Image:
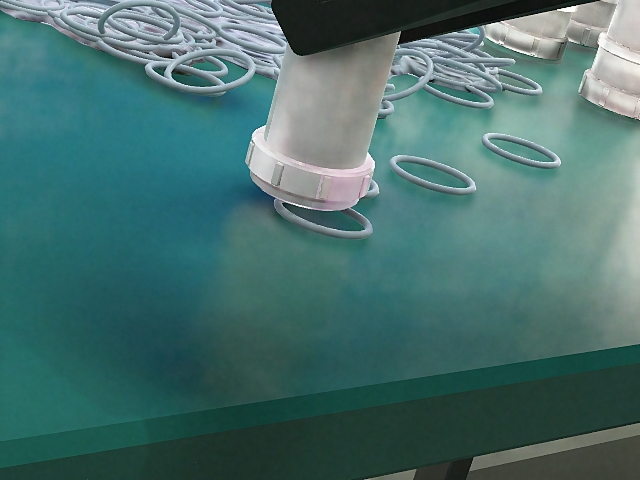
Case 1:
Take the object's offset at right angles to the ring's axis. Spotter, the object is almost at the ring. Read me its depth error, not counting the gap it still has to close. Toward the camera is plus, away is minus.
-5.3 mm
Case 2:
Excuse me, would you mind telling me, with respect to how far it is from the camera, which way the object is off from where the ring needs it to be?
Too far from the camera
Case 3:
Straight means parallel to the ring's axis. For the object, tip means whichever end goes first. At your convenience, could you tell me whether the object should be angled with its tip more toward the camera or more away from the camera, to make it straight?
Toward
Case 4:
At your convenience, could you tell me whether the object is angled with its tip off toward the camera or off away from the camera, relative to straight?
Away
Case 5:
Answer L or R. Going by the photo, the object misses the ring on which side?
L
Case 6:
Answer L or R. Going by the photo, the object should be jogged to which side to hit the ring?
R
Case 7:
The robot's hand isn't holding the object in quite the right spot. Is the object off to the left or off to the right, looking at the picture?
It's off to the left.
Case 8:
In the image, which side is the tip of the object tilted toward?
Right
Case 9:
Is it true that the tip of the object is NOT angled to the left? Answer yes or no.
yes
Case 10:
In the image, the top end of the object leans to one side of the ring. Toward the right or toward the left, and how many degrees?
Toward the left, 2°
